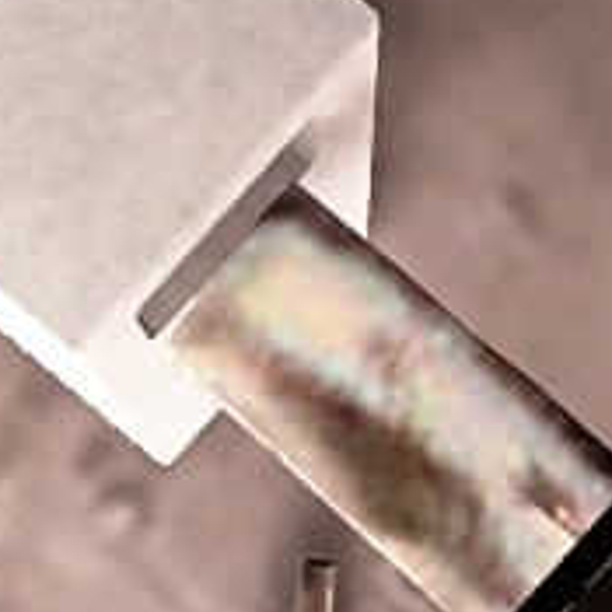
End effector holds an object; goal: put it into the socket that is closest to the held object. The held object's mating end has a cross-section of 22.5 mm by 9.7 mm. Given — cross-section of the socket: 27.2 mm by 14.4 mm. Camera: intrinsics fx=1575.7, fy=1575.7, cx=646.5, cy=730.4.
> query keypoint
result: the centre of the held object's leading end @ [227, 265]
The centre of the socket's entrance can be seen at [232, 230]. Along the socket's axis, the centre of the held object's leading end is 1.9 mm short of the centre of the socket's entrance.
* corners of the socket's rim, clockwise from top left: [319, 107], [321, 156], [150, 345], [132, 313]
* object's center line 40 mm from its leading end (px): [529, 526]
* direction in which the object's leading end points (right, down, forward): [-0.76, -0.65, -0.09]
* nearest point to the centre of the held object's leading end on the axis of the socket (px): [246, 243]
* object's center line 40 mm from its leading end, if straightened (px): [528, 528]
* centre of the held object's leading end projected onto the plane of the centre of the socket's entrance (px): [213, 253]
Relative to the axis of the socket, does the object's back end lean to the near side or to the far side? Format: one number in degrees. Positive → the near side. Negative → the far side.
4
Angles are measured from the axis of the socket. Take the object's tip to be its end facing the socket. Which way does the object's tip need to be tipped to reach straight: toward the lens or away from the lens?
Toward the lens, by 4°.
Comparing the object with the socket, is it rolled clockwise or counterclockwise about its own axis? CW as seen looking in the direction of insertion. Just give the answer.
counterclockwise
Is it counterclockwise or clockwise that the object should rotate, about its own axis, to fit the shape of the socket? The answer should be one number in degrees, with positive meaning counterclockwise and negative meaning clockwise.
-4
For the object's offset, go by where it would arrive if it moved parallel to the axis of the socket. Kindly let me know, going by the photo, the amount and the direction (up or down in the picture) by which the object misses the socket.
Down, 3.0 mm
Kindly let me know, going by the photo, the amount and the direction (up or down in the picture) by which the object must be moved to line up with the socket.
Up, 3.0 mm
